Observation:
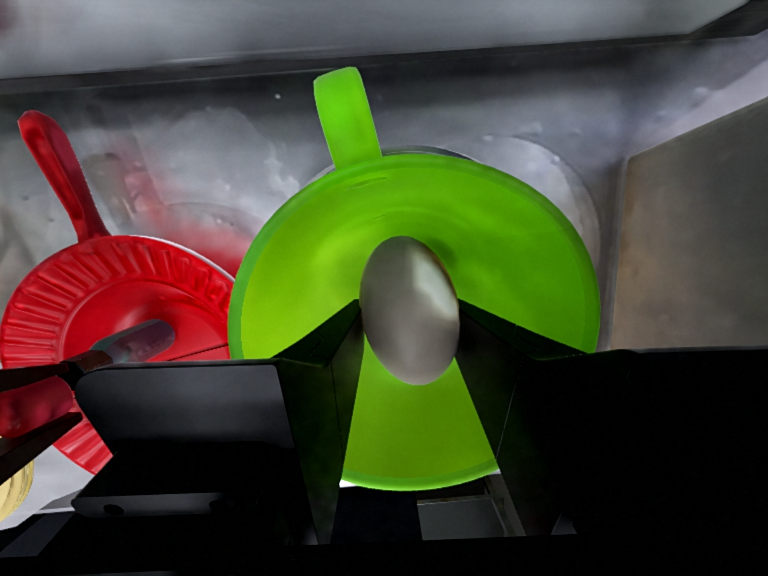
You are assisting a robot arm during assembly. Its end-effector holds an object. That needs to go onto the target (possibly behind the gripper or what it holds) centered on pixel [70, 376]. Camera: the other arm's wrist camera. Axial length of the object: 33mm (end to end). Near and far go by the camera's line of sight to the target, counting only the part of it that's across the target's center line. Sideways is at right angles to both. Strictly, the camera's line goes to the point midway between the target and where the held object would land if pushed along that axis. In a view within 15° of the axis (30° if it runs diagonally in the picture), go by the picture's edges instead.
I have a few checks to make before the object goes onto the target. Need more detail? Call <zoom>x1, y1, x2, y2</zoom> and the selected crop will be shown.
<zoom>0, 330, 130, 460</zoom>
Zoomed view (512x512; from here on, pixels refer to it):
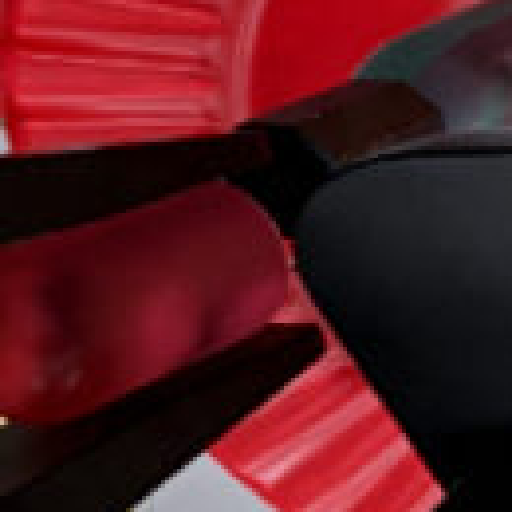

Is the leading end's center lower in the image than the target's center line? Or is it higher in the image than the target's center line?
Lower

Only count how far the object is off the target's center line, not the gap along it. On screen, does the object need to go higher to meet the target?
Yes

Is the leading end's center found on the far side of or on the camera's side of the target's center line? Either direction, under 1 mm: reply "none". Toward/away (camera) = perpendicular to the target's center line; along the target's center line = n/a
Far side

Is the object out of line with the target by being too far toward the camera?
No

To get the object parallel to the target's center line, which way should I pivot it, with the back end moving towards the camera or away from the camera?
Towards

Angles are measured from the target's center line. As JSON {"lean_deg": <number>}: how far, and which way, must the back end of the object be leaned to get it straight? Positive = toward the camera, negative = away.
{"lean_deg": 10}

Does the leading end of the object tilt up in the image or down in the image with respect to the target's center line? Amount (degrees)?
7 degrees down

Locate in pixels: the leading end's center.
(225, 252)

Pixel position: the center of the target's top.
(278, 183)

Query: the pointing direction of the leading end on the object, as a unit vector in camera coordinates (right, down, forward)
[0.18, -0.15, 0.97]

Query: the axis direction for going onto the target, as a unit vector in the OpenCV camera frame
[-0.02, -0.19, 0.98]

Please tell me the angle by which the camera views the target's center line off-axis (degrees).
54

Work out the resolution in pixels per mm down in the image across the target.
8.3

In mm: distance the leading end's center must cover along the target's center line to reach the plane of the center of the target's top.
6.0 mm

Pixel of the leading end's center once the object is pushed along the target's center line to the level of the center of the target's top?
(283, 224)
